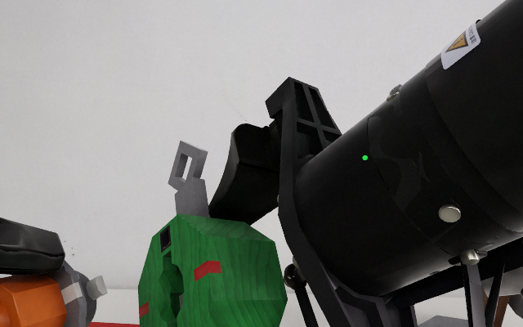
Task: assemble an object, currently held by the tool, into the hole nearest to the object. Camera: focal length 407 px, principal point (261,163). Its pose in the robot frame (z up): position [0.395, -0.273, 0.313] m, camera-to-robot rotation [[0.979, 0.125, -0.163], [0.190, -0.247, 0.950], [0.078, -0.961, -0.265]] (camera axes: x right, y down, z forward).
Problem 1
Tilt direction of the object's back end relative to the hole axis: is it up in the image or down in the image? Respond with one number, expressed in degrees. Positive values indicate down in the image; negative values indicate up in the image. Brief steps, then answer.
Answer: Leading end at (77,300)
20 mm back along its center line: (28,314)
If it were straight, that would be at (19,301)
The difference has a component of 12.9 px down in the image
At about 3.04 px/mm, that's 12.9 / 3.04 = 4.2 mm
Its back end leans asin(4.2 / 20) = 12° that way, so its leading end points up in the image
So: 12
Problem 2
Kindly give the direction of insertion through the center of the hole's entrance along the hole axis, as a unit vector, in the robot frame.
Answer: [0.67, 0.68, -0.28]
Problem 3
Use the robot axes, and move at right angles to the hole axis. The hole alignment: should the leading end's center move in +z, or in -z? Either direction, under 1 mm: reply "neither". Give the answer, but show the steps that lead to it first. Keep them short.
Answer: Move down in the image ≈ -2.3 mm, along [0.18, -0.52, -0.83]
Move away from the camera ≈ 0.3 mm, along [-0.71, 0.51, -0.48]
z: -2.3 × -0.83 + 0.3 × -0.48 = 1.8 mm
So: +z
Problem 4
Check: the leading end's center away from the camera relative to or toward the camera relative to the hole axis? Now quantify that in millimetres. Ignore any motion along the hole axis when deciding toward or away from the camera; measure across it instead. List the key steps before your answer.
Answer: Leading end at (77,300), hole at (169,292)
Gap along the axis ≈ 39.8 mm
Pushed straight in, it lands at (170,297)
Its miss has a component of 0.4 px toward the camera
Scale that way ≈ 1.06 px/mm
Offset = 0.4 / 1.06 = 0.4 mm
So: toward, 0.4 mm
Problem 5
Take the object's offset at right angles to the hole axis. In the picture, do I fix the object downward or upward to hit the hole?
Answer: Fix it upward in the picture.
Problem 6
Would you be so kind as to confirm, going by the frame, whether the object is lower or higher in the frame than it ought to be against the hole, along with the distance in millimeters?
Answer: Lower, 2.3 mm
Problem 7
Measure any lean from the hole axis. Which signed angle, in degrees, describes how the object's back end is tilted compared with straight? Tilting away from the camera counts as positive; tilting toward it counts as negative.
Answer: -23°
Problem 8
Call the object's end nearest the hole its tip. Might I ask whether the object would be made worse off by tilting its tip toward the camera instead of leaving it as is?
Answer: No
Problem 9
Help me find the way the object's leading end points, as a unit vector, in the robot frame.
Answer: [0.29, 0.92, -0.26]
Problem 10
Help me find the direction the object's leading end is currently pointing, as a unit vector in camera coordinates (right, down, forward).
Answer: [0.44, 0.06, 0.90]
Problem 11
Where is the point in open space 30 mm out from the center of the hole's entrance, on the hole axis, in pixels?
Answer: (103,293)
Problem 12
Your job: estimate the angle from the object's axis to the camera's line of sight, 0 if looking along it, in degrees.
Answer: 51°
